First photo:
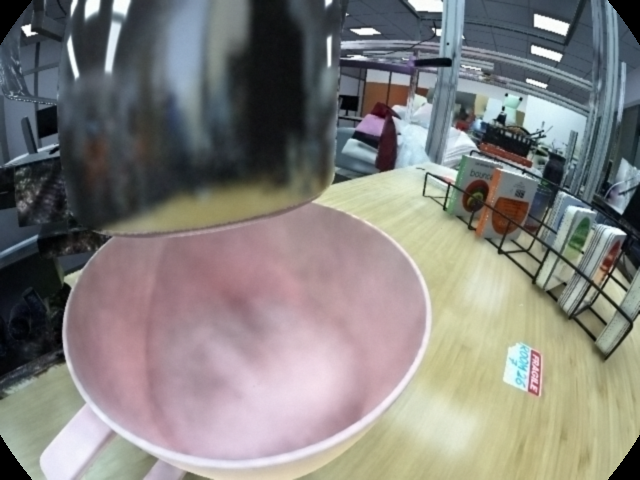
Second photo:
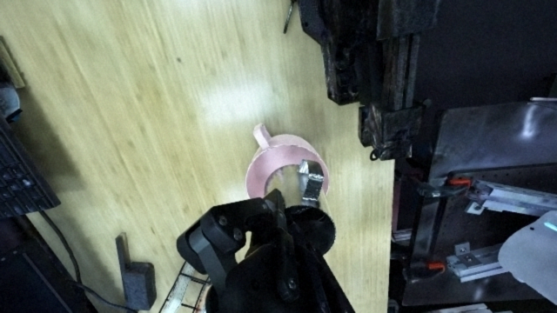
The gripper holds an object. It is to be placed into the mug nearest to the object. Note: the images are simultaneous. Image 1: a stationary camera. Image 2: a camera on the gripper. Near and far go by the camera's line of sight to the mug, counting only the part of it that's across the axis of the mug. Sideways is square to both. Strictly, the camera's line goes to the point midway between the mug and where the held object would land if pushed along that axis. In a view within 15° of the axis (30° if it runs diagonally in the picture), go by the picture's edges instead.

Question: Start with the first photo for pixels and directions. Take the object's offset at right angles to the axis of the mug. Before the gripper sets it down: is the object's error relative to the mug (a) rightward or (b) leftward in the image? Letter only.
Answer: b
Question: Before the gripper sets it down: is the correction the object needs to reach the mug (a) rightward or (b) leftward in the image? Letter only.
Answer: a
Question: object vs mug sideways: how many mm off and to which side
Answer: 9.2 mm, left
